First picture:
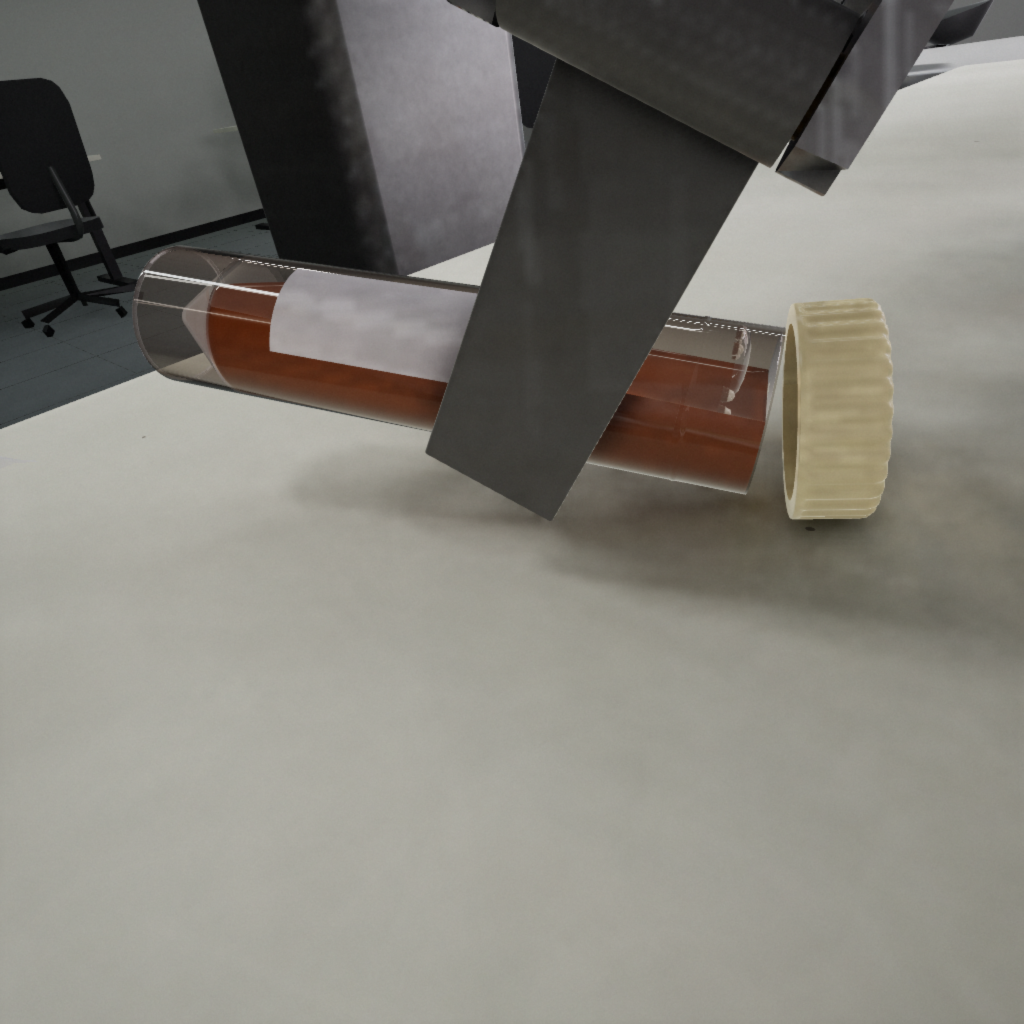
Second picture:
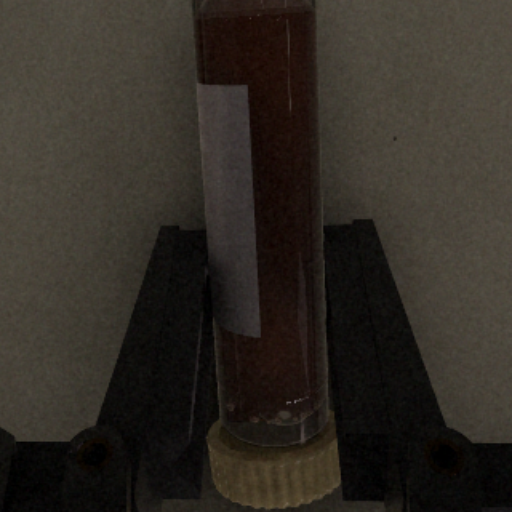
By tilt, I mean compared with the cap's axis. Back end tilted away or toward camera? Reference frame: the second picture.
toward
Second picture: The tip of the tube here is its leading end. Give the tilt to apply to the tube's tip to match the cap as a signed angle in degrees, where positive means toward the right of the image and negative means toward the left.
+4°
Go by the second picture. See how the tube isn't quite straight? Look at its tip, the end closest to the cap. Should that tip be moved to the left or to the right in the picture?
Right
